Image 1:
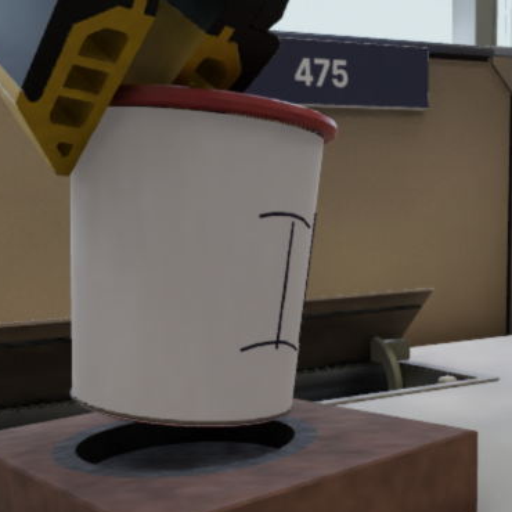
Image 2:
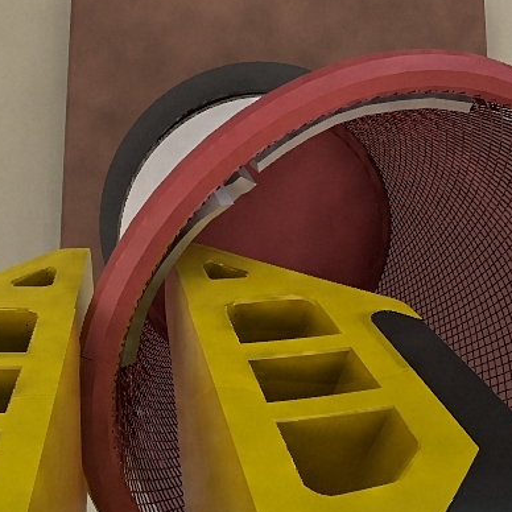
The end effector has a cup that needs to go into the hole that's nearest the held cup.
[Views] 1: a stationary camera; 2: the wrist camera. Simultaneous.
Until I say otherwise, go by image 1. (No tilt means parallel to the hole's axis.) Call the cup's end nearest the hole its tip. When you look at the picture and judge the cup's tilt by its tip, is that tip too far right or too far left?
The tip is too far left.
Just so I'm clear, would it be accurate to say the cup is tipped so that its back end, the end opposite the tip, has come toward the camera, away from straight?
Yes
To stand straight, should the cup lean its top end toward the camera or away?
away
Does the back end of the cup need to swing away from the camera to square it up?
Yes
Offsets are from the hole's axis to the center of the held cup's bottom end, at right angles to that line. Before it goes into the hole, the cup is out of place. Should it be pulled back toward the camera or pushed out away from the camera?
Pushed out
